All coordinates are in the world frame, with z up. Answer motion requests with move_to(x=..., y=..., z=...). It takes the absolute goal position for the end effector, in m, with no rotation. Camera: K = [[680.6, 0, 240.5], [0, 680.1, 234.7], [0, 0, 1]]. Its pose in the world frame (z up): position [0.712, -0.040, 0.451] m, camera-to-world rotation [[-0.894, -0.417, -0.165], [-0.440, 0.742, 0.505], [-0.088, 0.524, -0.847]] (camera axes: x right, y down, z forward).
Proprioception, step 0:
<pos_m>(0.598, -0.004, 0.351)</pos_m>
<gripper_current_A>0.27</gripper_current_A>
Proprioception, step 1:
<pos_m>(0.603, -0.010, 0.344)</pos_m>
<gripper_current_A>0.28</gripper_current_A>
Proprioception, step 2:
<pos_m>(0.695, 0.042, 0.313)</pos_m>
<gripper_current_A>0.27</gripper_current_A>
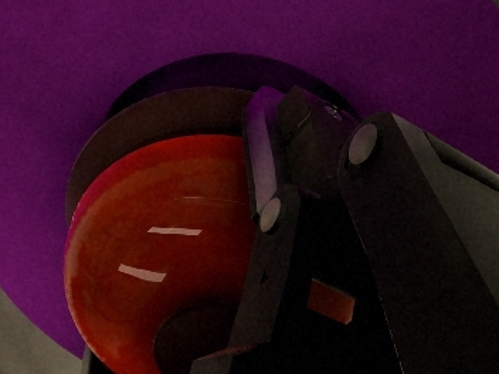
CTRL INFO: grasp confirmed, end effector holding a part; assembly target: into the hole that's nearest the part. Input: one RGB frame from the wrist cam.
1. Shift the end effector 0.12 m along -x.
move_to(x=0.575, y=0.042, z=0.313)

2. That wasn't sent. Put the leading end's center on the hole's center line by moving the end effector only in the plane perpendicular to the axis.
move_to(x=0.693, y=0.037, z=0.313)
